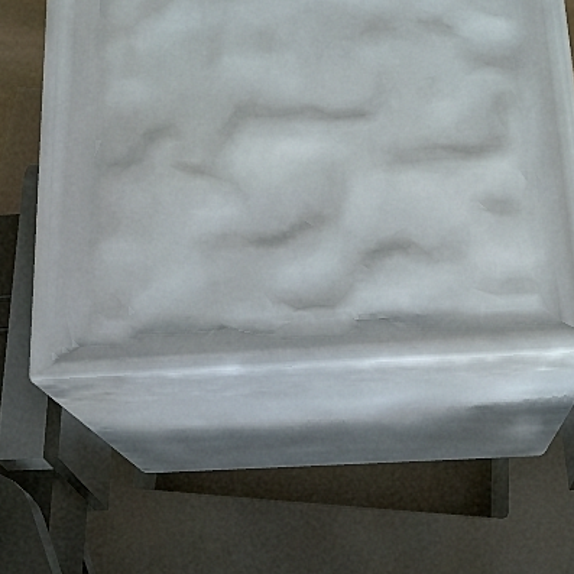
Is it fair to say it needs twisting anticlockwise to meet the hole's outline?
No

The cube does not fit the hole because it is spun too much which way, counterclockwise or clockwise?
counterclockwise

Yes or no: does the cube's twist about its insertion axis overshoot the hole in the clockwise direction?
No

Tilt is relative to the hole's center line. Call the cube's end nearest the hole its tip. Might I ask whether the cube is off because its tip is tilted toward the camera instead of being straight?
No

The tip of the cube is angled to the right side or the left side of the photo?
It is angled to the right side.
